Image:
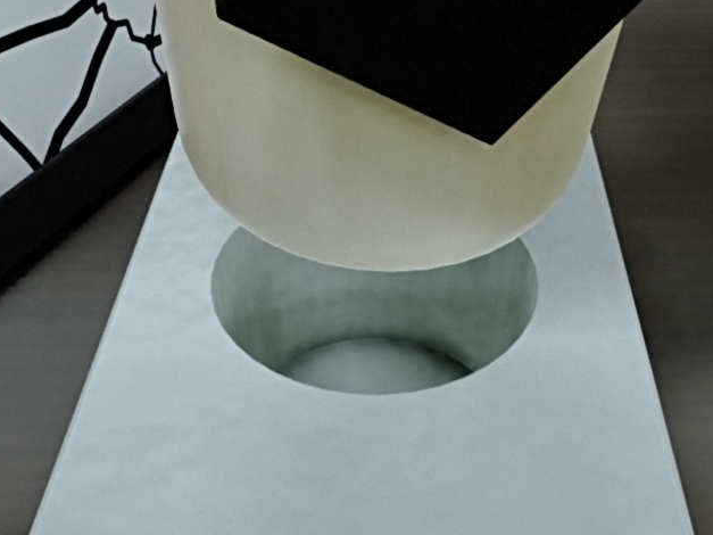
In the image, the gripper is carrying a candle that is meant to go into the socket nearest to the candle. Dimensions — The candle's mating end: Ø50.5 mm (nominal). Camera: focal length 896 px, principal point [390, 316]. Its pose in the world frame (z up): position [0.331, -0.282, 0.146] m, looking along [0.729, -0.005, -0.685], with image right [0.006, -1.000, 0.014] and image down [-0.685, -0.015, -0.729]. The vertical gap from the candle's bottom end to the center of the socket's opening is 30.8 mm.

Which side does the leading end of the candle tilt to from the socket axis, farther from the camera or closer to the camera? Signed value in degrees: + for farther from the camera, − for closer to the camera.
10
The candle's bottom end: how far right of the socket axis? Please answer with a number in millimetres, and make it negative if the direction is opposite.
1
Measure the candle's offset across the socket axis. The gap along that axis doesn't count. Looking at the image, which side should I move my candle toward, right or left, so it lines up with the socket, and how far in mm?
Left, 1 mm
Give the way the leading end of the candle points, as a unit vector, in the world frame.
[0.17, 0.04, -0.99]
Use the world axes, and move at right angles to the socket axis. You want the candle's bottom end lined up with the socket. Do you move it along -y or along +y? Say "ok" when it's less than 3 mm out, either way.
ok
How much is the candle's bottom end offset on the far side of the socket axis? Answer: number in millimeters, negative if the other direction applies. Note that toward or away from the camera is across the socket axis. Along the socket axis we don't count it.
-8
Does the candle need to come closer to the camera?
No.
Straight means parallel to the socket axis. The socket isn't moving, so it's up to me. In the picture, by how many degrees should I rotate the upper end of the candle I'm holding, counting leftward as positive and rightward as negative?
2°
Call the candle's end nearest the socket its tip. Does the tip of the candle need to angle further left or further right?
Further right
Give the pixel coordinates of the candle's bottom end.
[382, 128]
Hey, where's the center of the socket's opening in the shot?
[375, 273]
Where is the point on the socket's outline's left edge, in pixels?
[211, 271]
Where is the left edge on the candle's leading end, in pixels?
[187, 121]
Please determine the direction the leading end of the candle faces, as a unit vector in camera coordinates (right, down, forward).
[-0.05, 0.60, 0.80]
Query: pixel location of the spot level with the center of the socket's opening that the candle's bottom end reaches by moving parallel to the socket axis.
[380, 306]
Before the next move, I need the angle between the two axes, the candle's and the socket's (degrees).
10 deg
